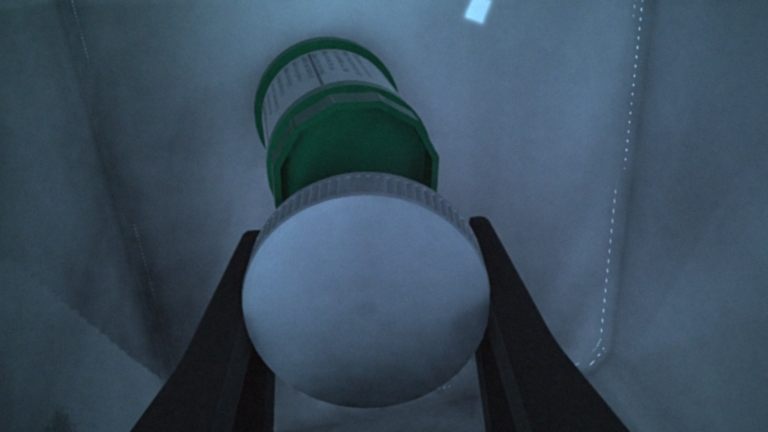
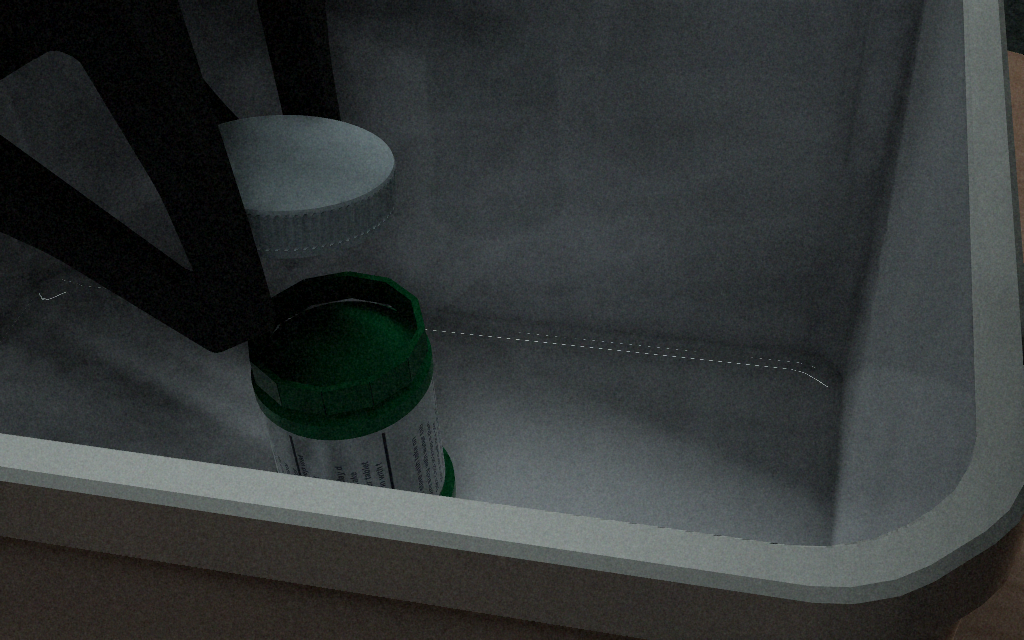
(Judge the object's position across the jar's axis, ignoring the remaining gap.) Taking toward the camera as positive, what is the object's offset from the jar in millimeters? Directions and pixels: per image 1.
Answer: -5.8 mm
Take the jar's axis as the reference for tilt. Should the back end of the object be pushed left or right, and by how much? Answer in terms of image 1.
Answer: Right, 9°
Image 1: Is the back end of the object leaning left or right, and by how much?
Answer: Left, 9°
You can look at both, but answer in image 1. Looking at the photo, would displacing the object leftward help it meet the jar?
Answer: No
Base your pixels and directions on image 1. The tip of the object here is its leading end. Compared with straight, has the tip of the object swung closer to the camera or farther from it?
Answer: farther
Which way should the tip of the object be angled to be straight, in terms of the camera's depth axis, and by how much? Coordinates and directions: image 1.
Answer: Toward the camera, 7°
